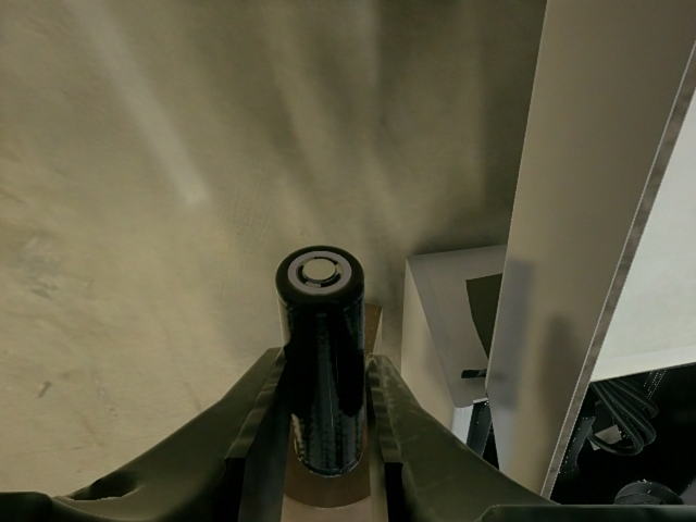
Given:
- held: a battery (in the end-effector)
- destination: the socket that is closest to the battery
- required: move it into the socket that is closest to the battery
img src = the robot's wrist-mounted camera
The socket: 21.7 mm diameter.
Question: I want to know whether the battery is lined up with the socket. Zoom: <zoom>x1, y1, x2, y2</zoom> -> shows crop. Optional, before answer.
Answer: <zoom>230, 162, 590, 522</zoom>
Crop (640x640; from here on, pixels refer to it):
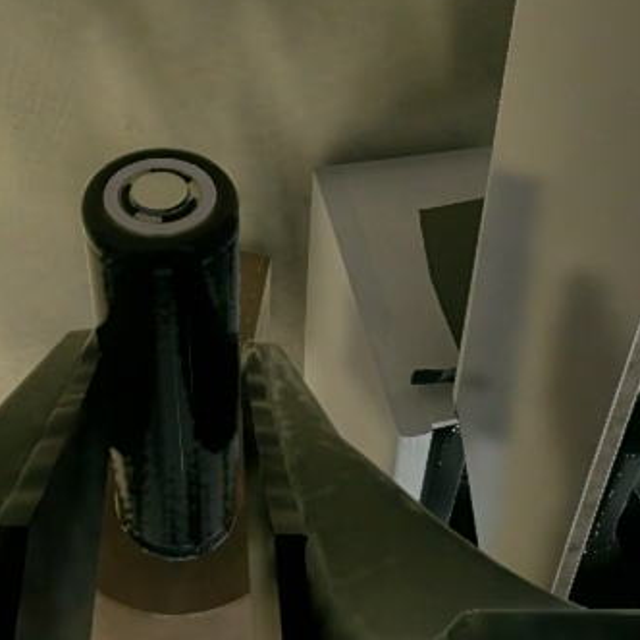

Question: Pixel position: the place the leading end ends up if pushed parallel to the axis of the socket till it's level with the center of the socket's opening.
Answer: (181, 542)

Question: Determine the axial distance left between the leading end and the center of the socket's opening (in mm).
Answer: 10

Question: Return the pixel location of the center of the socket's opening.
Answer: (178, 493)

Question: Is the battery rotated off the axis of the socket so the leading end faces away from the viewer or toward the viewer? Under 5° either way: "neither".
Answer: neither

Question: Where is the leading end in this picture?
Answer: (178, 508)

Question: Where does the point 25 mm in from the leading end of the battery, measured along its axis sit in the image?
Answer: (173, 409)

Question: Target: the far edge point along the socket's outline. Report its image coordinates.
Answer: (174, 438)

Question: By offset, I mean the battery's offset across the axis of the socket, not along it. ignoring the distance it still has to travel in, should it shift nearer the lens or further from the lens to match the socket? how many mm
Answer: further from the lens, 9 mm
